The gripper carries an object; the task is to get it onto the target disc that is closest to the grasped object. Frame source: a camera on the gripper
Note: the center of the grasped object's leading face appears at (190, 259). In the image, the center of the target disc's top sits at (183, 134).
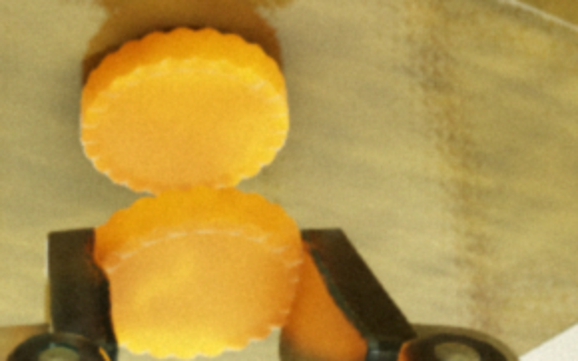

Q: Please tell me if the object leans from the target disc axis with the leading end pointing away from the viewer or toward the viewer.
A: away
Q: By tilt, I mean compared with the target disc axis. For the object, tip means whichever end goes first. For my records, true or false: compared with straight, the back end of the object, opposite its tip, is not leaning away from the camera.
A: True
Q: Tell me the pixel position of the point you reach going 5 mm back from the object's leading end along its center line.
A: (193, 285)
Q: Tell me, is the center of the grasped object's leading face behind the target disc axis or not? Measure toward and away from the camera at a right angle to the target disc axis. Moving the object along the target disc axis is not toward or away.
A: yes
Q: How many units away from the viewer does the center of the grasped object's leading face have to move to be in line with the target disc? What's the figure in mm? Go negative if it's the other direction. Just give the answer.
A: -2
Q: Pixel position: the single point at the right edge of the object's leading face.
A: (301, 247)
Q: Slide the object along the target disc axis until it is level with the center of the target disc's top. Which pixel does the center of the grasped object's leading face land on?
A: (184, 141)
